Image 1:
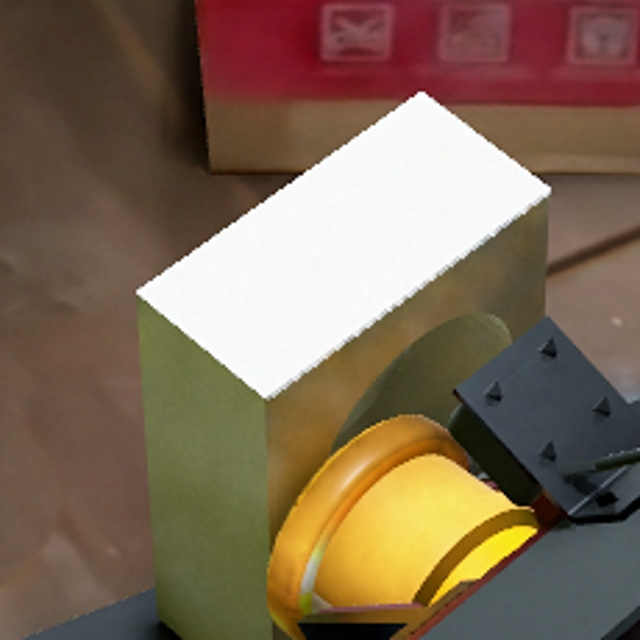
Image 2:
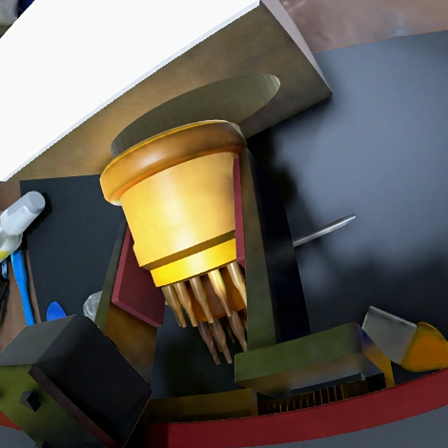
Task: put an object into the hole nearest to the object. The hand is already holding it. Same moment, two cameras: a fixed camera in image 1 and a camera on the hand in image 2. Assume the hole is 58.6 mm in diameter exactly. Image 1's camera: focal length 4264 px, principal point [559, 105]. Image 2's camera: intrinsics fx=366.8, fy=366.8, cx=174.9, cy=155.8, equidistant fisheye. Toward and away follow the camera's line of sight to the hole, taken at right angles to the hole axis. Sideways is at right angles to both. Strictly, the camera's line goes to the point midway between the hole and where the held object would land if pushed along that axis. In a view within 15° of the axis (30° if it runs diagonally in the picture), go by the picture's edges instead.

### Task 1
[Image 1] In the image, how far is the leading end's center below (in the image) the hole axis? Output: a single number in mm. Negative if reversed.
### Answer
25.4
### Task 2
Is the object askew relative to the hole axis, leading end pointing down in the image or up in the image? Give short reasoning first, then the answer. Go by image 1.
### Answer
Leading end at [352, 521]
20 mm back along its center line: [417, 568]
If it were straight, that would be at [416, 574]
The difference has a component of 5.1 px up in the image
At about 4.63 px/mm, that's 5.1 / 4.63 = 1.1 mm
Its tail end leans asin(1.1 / 20) = 3° that way, so its leading end points down in the image
=> down
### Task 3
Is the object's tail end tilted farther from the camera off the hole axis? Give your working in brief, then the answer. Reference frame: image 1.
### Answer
Leading end at [352, 521]
20 mm back along its center line: [417, 568]
If it were straight, that would be at [416, 574]
The difference has a component of 1.6 px closer to the camera
At about 1.97 px/mm, that's 1.6 / 1.97 = 0.8 mm
Its tail end leans asin(0.8 / 20) = 2° that way, so its leading end points farther from the camera
=> no
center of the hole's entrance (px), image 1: [417, 424]
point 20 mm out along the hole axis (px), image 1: [481, 476]
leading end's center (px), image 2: [169, 154]
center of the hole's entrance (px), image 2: [197, 121]
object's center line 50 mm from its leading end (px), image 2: [218, 279]
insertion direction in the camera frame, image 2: [-0.36, -0.91, 0.20]
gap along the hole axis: 1.8 mm
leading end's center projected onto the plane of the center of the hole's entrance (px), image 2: [167, 149]
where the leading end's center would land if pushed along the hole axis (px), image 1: [346, 516]
